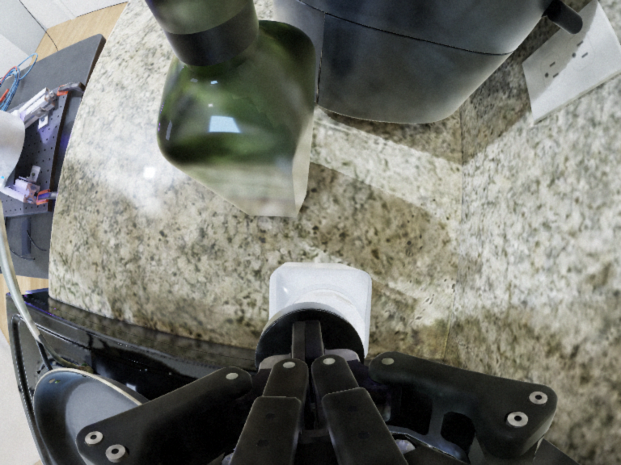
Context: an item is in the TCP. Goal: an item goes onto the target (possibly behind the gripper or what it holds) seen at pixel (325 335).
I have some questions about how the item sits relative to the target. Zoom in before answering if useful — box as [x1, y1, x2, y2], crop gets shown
[230, 230, 440, 440]
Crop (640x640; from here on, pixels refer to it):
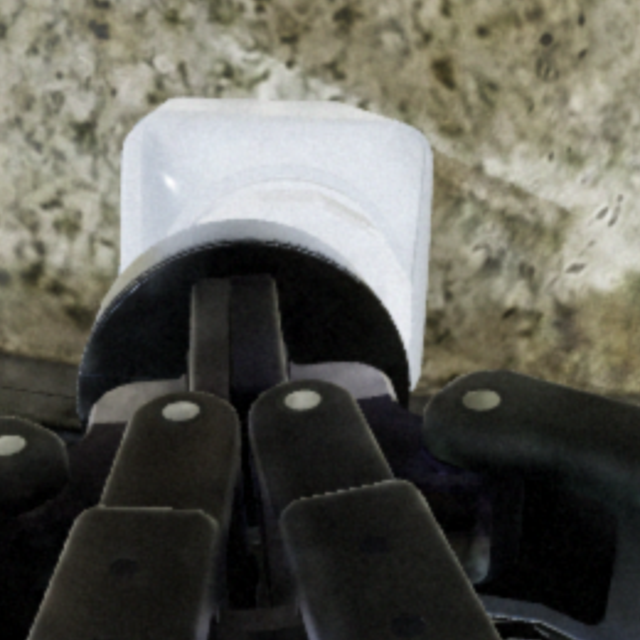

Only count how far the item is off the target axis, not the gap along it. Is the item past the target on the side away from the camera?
Yes

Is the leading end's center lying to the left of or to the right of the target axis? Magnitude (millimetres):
10.9 mm left

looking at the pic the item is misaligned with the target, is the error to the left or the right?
to the left
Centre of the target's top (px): (290,321)
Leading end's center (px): (239,361)
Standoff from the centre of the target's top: 10.0 mm
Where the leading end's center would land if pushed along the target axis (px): (238,344)
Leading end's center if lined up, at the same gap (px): (295,337)
